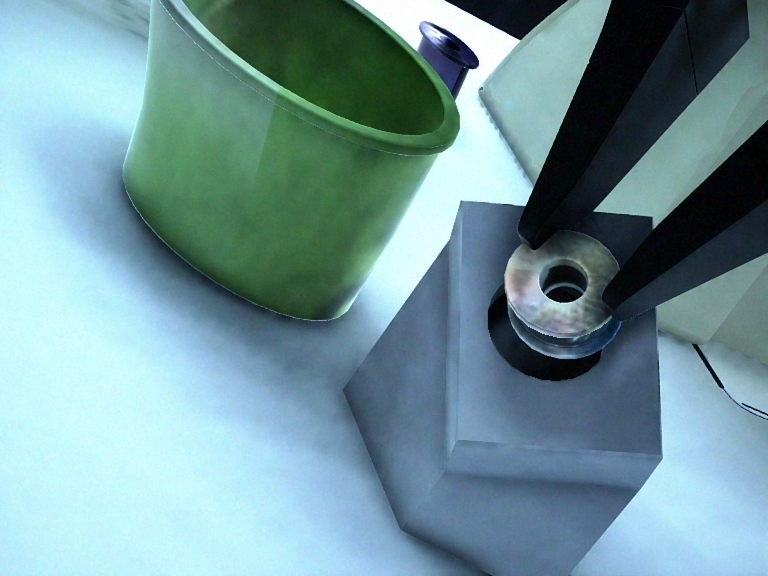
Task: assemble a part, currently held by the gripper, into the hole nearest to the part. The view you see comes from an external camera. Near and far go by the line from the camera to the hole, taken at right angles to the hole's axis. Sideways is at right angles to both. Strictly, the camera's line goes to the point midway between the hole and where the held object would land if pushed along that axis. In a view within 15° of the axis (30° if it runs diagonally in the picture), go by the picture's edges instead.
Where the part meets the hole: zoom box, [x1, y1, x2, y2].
[410, 210, 650, 450]
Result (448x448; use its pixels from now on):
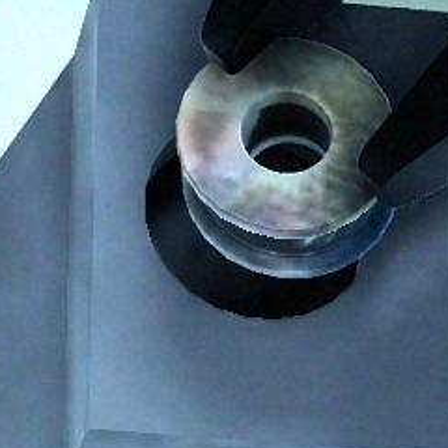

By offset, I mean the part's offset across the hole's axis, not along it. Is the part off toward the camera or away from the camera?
away from the camera

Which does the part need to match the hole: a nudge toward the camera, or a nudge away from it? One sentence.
It needs a nudge toward the camera.

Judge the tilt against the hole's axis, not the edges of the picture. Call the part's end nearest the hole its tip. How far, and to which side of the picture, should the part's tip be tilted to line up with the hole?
8° to the left

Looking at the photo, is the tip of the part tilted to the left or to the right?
To the right.
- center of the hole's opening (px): x=258, y=213
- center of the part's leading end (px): x=289, y=181
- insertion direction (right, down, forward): [-0.10, 0.44, 0.89]
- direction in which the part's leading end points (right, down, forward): [0.04, 0.45, 0.89]

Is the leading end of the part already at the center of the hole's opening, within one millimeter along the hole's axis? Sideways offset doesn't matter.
no
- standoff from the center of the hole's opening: 4.8 mm
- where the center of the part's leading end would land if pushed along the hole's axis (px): x=280, y=201
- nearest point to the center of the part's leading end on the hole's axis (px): x=267, y=193
